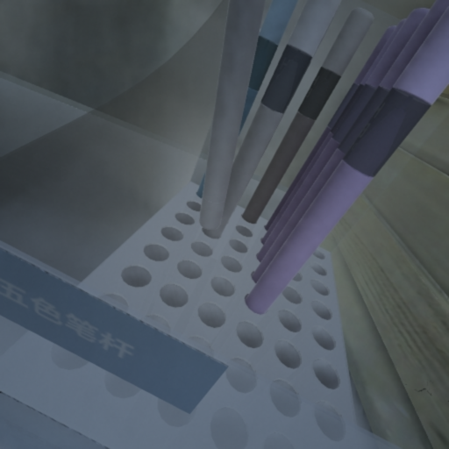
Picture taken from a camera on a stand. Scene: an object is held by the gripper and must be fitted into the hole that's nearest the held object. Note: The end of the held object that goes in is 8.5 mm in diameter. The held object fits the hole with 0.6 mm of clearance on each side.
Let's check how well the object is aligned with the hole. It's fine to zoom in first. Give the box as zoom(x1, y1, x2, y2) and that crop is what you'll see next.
zoom(140, 140, 290, 290)
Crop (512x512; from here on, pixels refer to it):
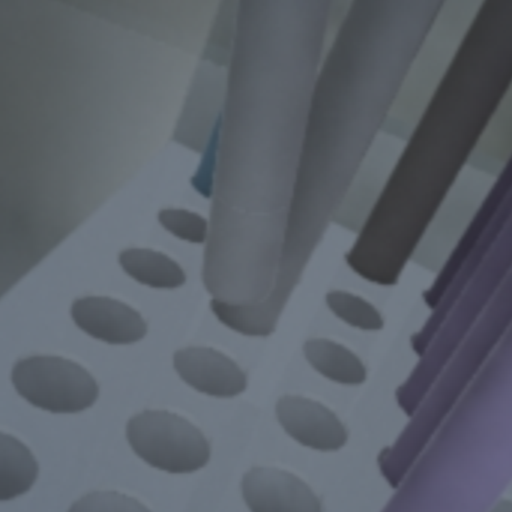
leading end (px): (236, 286)
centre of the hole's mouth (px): (211, 367)
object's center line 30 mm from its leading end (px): (277, 42)
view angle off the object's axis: 52°
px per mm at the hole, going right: 8.3
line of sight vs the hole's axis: 51°
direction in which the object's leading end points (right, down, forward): [-0.17, 0.77, 0.61]

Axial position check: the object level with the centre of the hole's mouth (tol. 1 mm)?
no
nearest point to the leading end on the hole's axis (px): (242, 300)
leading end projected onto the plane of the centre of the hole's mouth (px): (205, 354)

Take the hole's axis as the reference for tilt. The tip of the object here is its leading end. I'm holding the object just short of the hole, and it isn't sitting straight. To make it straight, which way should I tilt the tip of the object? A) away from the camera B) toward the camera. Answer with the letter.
B

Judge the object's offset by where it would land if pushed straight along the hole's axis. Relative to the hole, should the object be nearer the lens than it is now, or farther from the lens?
Nearer

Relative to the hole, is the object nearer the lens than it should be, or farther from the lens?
Farther

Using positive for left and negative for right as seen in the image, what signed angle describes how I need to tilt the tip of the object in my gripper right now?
12°

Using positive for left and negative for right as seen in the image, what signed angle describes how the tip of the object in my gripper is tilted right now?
-12°
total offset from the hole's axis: 2.4 mm
